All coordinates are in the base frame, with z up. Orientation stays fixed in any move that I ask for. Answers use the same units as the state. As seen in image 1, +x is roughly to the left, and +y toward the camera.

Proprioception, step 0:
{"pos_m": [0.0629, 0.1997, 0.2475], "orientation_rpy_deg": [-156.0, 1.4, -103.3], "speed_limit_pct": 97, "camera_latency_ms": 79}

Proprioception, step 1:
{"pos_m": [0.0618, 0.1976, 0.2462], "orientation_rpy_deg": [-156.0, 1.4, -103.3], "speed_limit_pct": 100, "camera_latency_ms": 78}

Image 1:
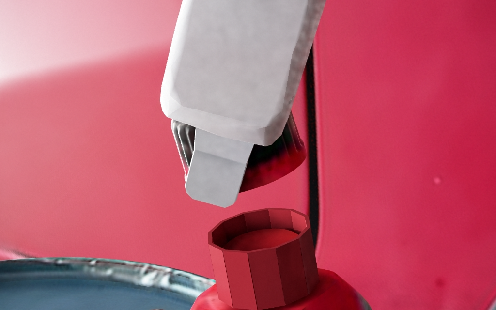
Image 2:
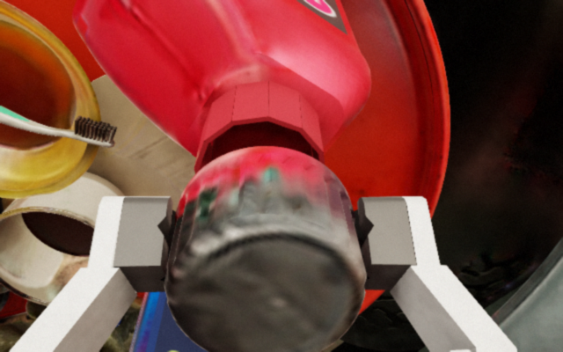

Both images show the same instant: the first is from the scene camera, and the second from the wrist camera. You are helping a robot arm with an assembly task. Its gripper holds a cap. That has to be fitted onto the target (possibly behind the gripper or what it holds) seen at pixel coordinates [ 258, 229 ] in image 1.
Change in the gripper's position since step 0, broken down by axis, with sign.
[-0.0011, -0.0021, -0.0013]

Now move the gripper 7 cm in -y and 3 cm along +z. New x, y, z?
[0.0618, 0.1276, 0.2762]

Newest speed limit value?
100%
